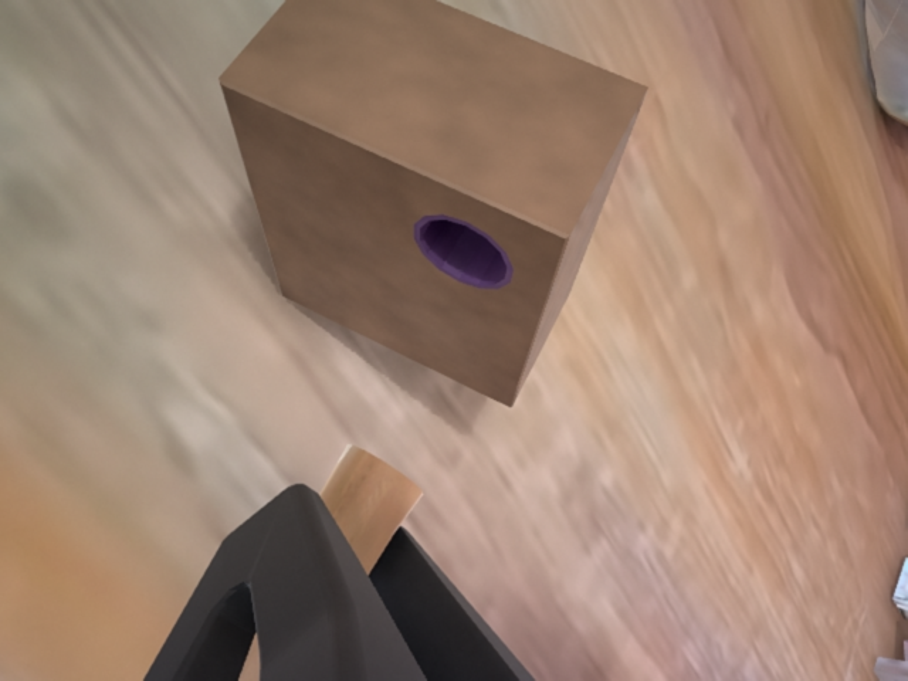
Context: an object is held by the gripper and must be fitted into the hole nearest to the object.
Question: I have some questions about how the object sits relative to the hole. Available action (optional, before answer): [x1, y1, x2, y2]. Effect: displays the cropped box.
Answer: [220, 170, 640, 590]
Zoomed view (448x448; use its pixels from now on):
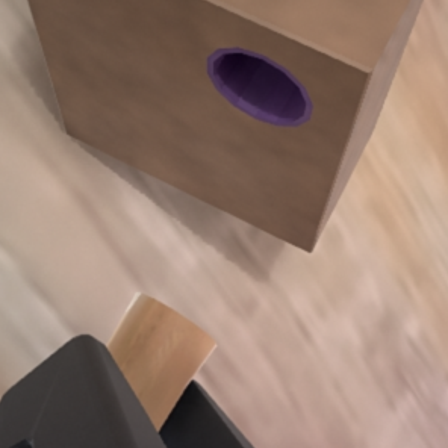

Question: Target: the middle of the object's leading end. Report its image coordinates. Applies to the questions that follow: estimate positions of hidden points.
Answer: [176, 318]

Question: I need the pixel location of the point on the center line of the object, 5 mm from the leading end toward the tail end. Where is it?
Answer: [154, 353]

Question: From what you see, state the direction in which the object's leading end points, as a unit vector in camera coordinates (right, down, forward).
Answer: [0.53, -0.80, 0.29]

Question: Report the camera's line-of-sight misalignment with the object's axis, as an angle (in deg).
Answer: 83

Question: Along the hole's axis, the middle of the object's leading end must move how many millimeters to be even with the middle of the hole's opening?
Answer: 34.3 mm

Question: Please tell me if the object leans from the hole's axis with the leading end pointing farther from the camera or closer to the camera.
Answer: Closer

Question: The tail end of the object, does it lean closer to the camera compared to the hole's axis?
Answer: No

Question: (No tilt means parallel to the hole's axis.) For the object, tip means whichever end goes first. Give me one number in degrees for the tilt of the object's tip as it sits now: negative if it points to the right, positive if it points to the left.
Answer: -3°

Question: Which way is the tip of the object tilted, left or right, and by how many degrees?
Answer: Right, 3 degrees
